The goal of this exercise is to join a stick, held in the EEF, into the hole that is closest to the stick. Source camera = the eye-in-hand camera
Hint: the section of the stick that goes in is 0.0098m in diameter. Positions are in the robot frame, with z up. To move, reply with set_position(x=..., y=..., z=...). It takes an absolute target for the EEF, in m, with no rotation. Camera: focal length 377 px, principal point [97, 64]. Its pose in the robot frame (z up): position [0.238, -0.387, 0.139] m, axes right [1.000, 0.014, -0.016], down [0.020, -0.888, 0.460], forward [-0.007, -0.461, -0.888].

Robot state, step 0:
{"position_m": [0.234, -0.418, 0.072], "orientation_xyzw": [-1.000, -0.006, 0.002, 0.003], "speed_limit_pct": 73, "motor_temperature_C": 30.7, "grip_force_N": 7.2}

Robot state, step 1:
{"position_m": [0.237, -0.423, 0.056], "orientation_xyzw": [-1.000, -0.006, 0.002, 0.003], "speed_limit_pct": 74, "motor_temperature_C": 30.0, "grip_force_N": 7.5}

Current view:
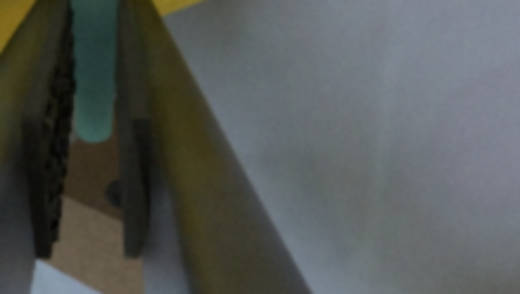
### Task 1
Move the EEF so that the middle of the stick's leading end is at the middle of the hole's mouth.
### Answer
set_position(x=0.247, y=-0.455, z=0.047)
